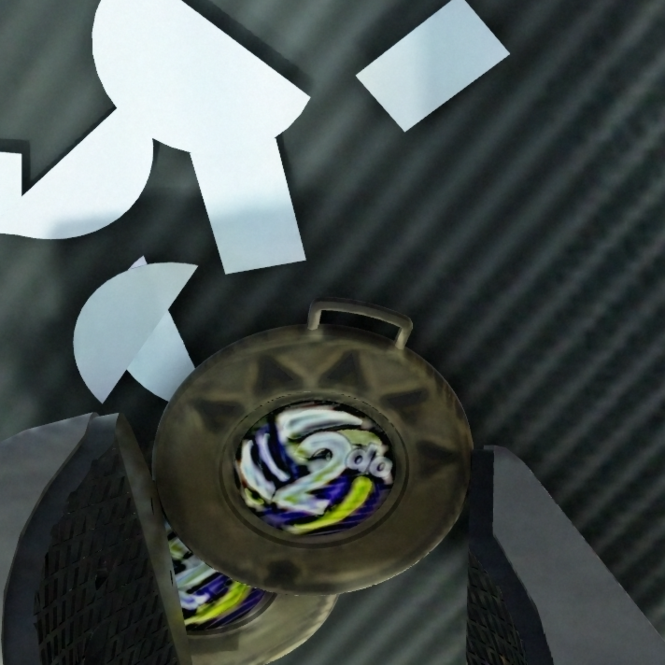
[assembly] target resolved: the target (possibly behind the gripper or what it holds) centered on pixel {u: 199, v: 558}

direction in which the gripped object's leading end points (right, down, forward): [-0.06, -0.37, 0.93]
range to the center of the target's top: 14.1 cm
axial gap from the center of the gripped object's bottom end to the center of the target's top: 1.1 mm
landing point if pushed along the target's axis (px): (318, 443)

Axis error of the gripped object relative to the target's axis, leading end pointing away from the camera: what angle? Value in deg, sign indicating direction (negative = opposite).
1

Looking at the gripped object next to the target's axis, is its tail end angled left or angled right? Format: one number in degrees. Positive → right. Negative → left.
1

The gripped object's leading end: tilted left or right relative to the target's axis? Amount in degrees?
left, 1°

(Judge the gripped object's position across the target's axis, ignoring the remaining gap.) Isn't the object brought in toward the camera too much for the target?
Yes
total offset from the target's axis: 22.7 mm
